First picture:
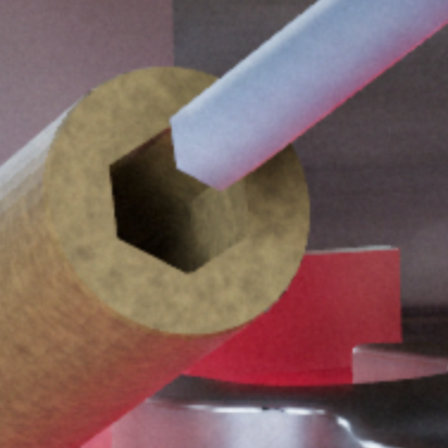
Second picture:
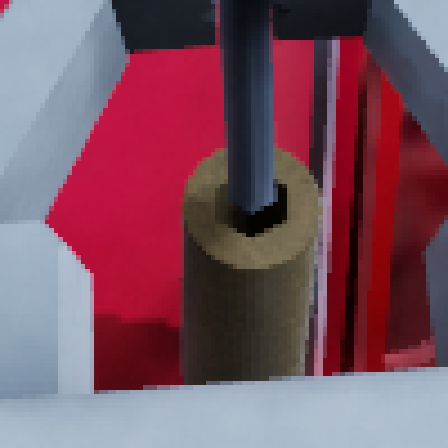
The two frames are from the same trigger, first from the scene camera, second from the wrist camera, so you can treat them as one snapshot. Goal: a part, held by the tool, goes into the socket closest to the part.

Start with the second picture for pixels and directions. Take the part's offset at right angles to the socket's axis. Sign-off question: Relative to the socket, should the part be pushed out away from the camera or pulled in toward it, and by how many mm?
Out away from the camera, 1.9 mm
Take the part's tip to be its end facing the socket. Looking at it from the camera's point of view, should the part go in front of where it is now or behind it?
behind
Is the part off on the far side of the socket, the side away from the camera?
No
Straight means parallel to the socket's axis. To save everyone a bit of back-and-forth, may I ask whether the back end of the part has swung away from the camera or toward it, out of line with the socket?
Toward
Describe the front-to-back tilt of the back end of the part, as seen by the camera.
Leaning toward the camera
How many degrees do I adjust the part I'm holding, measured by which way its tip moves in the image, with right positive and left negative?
-3.5°
